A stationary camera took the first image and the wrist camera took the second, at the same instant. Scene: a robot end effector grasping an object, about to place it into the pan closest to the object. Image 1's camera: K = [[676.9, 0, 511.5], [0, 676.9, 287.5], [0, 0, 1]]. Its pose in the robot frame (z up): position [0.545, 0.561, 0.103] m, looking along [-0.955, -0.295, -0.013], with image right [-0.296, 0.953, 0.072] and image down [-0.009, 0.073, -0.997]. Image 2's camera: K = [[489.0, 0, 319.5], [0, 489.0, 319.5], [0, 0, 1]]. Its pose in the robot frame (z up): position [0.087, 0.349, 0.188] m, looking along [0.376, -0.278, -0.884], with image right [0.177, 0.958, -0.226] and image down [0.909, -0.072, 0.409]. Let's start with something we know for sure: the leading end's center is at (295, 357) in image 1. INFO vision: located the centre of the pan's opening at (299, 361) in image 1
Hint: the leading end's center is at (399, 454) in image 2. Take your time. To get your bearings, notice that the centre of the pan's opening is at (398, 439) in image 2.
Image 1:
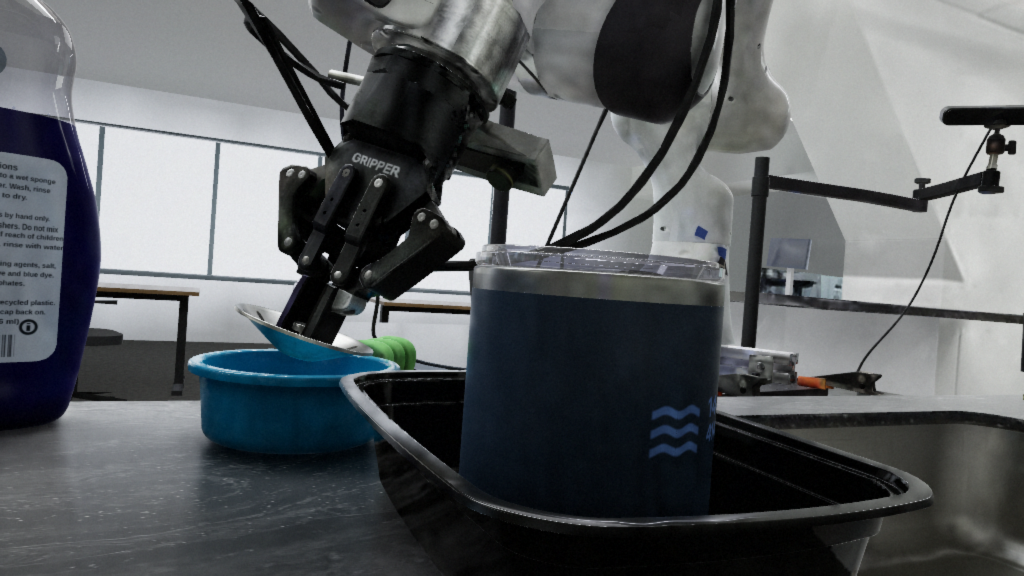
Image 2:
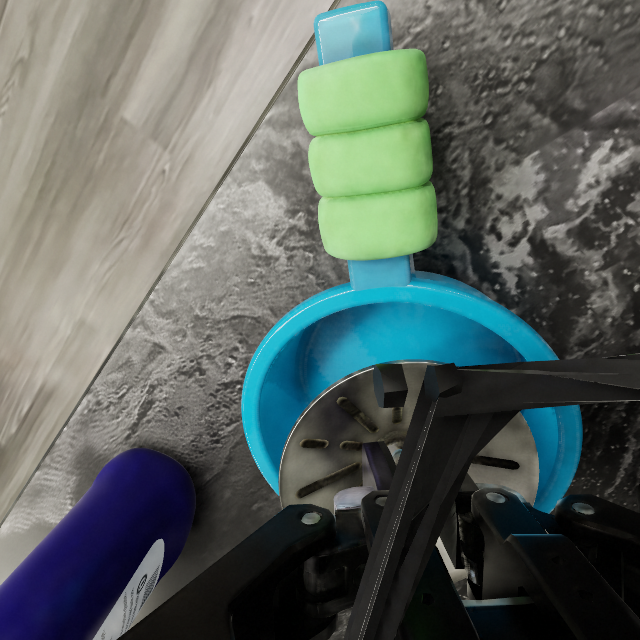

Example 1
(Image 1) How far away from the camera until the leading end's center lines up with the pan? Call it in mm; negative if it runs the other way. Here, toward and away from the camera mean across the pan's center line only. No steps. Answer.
+3.6
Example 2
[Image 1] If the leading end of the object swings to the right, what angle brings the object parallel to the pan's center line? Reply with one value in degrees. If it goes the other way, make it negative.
+17
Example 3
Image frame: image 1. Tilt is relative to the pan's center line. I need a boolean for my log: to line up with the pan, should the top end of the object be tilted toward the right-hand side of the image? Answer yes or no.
no
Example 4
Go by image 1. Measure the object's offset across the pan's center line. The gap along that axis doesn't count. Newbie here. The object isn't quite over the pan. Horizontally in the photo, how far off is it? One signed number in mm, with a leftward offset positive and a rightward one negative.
+2.4 mm
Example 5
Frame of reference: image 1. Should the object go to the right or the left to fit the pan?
It should go to the right.
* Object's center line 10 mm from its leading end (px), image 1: (301, 341)
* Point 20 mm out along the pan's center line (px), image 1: (301, 327)
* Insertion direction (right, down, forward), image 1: [-0.07, 1.00, 0.01]
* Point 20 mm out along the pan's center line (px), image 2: (392, 479)
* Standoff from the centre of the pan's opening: 2.8 mm
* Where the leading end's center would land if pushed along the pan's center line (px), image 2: (399, 449)
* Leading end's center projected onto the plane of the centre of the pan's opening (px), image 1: (294, 361)
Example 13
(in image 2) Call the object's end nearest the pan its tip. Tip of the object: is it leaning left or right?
Left.
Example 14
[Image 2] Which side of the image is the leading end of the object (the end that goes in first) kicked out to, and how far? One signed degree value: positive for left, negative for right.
13°
